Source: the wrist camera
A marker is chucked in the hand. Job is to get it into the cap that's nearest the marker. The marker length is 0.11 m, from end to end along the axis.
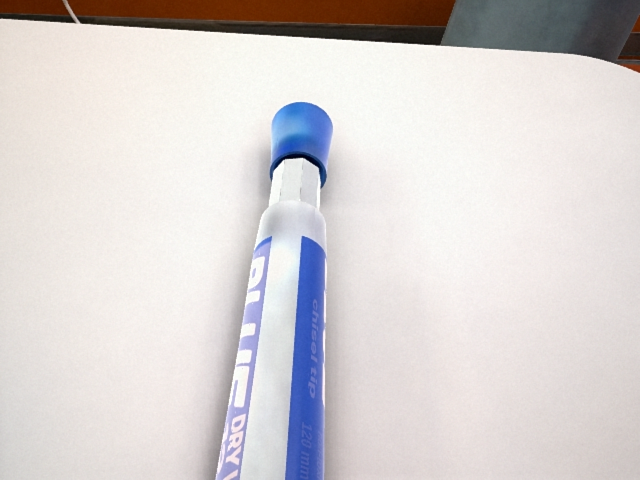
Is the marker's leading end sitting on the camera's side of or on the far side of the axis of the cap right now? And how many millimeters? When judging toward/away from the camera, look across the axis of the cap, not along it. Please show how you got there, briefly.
Leading end at (297,176), cap at (298,175)
Gap along the axis ≈ 2.9 mm
Pushed straight in, it lands at (297,170)
Its miss has a component of 4.6 px towards the camera
Scale that way ≈ 2.94 px/mm
Offset = 4.6 / 2.94 = 1.6 mm
Answer: 1.6 mm to the camera's side
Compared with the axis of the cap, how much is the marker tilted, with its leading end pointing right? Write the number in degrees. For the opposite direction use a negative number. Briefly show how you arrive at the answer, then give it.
Leading end at (297,176)
50 mm back along its center line: (283,329)
If it were straight, that would be at (283,326)
The difference has a component of 0.1 px right
At about 4.94 px/mm, that's 0.1 / 4.94 = 0.0 mm
Its back end leans asin(0.0 / 50) = 0° that way
Answer: 0
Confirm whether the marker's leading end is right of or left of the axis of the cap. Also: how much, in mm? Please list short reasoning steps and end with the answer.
Leading end at (297,176), cap at (298,175)
Gap along the axis ≈ 2.9 mm
Pushed straight in, it lands at (297,170)
Its miss has a component of 0.6 px left
Scale that way ≈ 3.65 px/mm
Offset = 0.6 / 3.65 = 0.2 mm
Answer: 0.2 mm left
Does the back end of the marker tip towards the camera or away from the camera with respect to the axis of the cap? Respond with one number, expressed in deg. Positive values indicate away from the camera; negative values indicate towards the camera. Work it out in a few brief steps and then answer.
Leading end at (297,176)
50 mm back along its center line: (283,329)
If it were straight, that would be at (283,326)
The difference has a component of 2.6 px away from the camera
At about 3.0 px/mm, that's 2.6 / 3.0 = 0.9 mm
Its back end leans asin(0.9 / 50) = 1° that way, so its leading end points towards the camera
Answer: 1
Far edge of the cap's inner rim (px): (296,195)
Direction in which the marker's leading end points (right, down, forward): [0.03, -0.70, 0.71]
